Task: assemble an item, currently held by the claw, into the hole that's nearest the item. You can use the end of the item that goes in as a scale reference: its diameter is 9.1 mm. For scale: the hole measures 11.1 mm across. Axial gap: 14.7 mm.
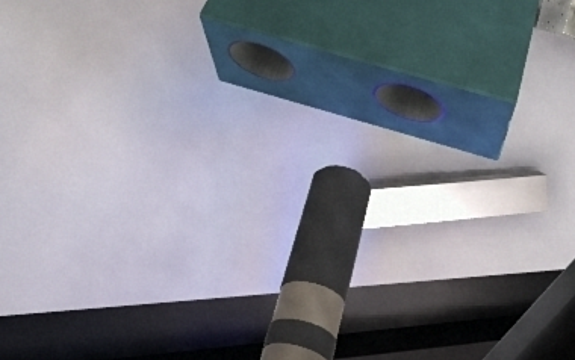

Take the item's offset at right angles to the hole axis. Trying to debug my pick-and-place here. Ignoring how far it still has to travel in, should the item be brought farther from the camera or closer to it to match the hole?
Closer
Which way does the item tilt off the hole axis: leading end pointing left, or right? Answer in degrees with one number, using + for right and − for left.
-4.4
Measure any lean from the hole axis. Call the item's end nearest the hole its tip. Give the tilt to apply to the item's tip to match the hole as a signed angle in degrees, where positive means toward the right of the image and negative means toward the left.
+4.4°
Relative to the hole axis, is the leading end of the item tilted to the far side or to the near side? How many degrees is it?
far side, 10.1°
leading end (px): (343, 180)
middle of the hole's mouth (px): (408, 102)
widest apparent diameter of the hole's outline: 69 px
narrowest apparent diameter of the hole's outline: 31 px
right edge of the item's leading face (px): (371, 188)
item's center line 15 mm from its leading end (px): (318, 275)
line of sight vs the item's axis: 60.0°
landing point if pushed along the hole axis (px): (372, 96)
